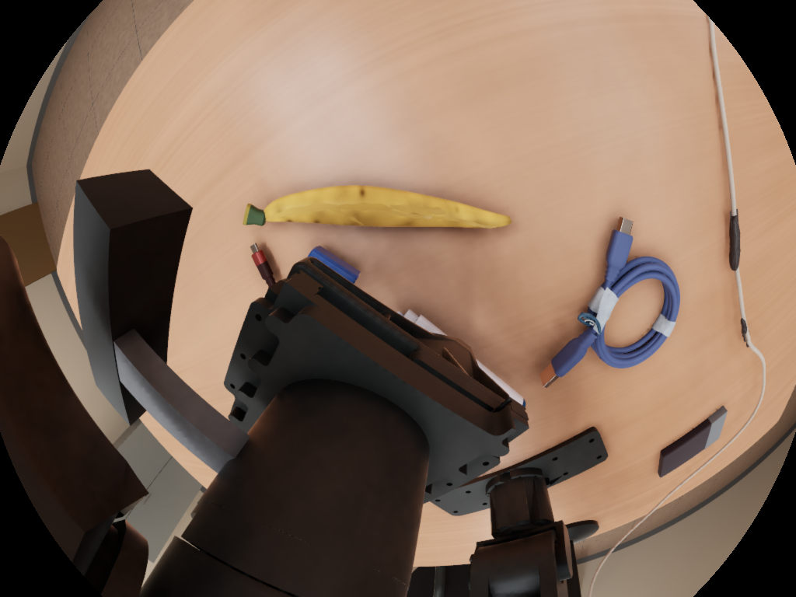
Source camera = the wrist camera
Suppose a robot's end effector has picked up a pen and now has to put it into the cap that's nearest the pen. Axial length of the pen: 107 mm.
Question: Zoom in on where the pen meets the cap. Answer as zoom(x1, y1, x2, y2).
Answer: zoom(330, 250, 430, 350)
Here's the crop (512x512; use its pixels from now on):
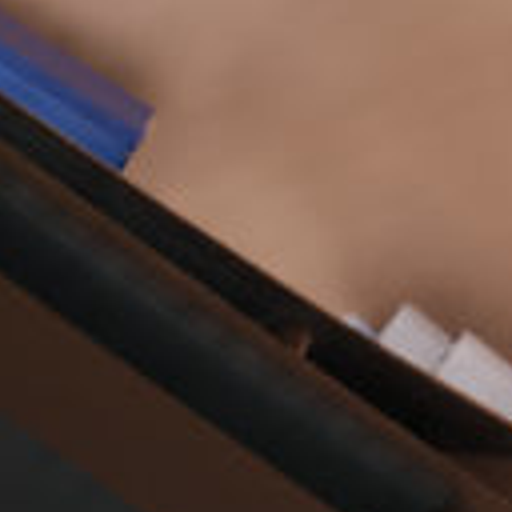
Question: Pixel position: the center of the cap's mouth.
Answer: (116, 173)
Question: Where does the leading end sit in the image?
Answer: (337, 318)
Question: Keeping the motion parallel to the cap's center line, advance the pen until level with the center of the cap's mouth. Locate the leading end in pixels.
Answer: (118, 173)
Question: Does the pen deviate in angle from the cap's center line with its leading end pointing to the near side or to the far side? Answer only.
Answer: far side
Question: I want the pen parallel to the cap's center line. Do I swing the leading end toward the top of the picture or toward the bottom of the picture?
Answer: down
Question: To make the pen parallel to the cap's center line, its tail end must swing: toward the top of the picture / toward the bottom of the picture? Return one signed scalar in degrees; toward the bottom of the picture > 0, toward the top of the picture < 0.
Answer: -6
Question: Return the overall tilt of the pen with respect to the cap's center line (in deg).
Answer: 10
